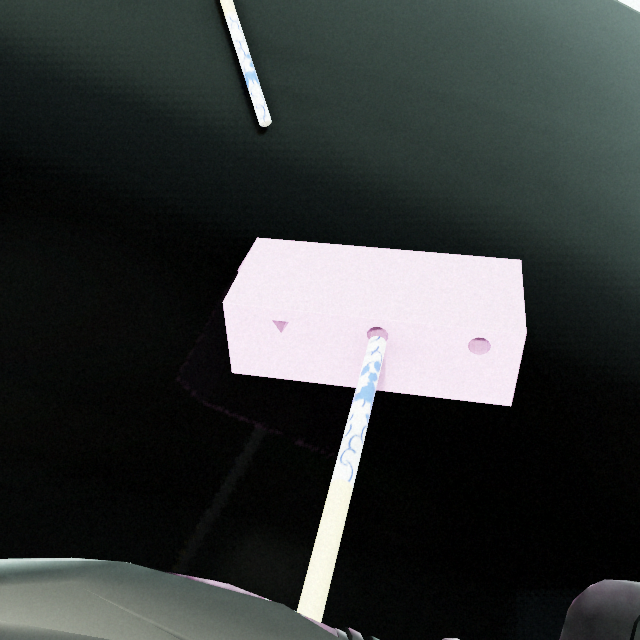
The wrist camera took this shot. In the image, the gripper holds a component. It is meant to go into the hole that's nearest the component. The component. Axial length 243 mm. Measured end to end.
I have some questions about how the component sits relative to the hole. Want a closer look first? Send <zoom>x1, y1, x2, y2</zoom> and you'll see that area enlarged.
<zoom>330, 310, 430, 410</zoom>
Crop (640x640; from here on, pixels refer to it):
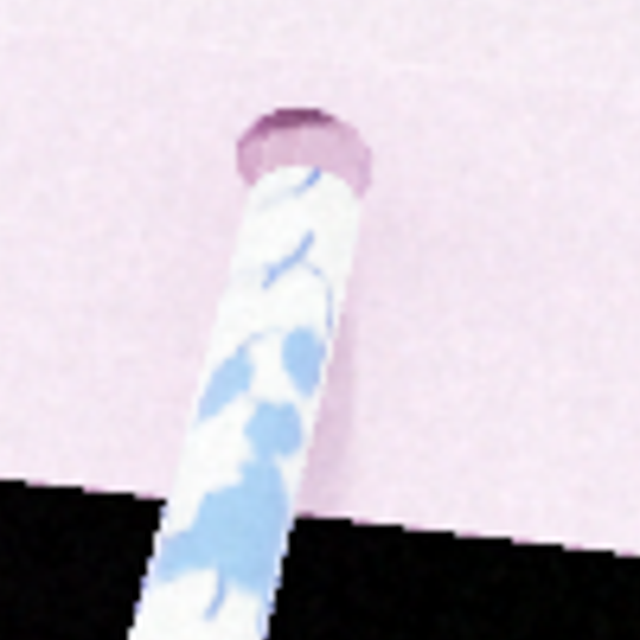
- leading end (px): (306, 203)
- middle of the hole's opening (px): (304, 162)
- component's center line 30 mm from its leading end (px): (226, 522)
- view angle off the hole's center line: 38.7°
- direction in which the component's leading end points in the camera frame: [0.22, -0.59, 0.78]
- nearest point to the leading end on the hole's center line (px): (302, 174)
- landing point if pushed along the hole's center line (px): (308, 191)
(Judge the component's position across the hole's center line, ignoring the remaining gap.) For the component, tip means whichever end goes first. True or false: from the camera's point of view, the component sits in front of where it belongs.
False
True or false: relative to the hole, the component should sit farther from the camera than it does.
False
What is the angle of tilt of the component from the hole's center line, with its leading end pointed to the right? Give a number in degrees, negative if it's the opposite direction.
1.6
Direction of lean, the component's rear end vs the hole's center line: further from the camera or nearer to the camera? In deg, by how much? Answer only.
0.0°
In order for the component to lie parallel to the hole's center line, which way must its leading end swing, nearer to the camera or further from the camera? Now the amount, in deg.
0.0°
